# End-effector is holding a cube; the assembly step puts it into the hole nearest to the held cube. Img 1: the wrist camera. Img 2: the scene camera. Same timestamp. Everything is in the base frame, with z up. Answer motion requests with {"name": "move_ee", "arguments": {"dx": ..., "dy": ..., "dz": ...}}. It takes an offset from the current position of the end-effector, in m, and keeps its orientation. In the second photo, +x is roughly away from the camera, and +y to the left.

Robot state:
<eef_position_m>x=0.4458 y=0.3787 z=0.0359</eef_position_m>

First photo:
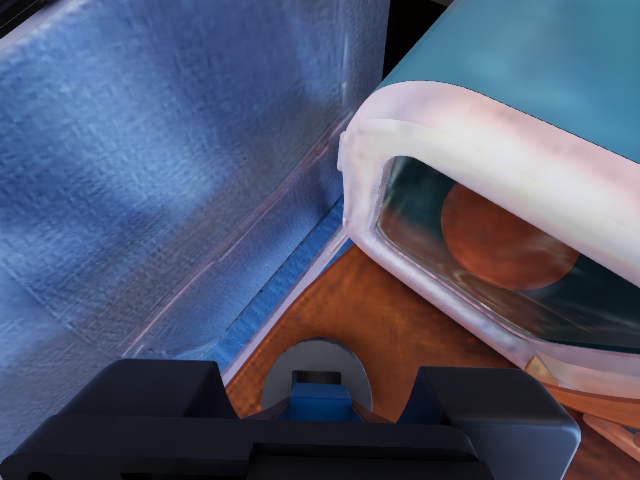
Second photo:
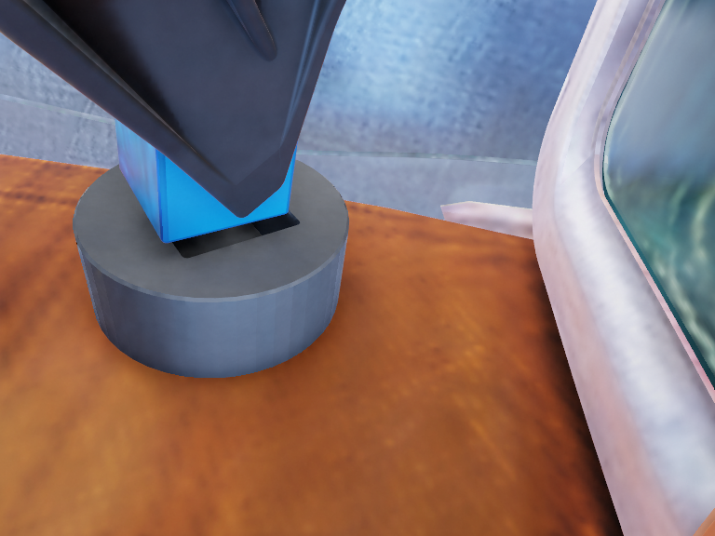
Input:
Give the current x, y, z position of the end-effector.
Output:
x=0.4458 y=0.3787 z=0.0359
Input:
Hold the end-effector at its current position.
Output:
{"name": "move_ee", "arguments": {"dx": 0.0000, "dy": 0.0000, "dz": 0.0000}}
